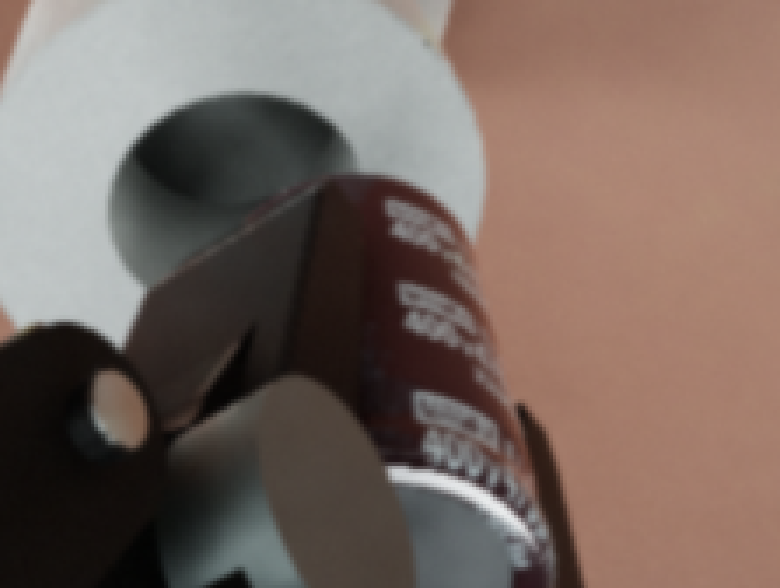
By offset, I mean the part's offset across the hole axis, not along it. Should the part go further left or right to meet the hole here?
left
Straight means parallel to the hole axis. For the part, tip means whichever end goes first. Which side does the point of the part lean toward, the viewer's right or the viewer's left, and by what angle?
The viewer's right, 5°
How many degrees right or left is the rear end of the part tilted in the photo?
5° left.
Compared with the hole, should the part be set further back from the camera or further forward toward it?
Further forward
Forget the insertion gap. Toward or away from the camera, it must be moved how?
Toward the camera
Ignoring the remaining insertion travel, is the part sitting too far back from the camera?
Yes.
